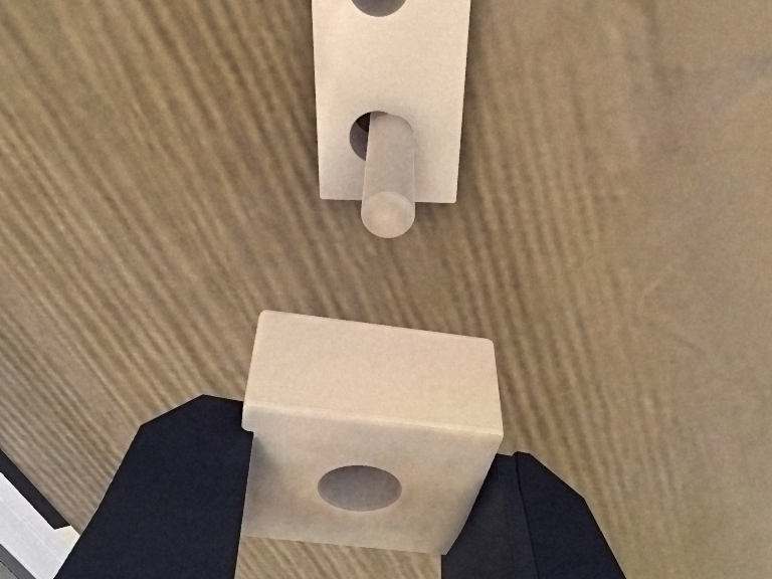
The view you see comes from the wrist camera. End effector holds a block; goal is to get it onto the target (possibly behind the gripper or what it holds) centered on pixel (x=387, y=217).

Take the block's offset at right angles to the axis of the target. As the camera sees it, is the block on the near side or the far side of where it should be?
the far side

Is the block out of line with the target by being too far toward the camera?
No

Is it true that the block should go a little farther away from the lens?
No

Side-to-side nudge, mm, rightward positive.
2.5 mm

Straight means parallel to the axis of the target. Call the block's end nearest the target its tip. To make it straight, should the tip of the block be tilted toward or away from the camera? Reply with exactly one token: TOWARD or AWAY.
AWAY

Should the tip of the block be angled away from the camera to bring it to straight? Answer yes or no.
yes

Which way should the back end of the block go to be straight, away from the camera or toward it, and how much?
Toward the camera, 10 degrees.

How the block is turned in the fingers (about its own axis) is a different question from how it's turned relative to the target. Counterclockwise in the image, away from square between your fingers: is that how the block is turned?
Yes

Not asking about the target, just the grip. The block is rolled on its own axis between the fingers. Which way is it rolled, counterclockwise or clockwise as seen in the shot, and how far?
Counterclockwise, 6°

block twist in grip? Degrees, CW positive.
-6°
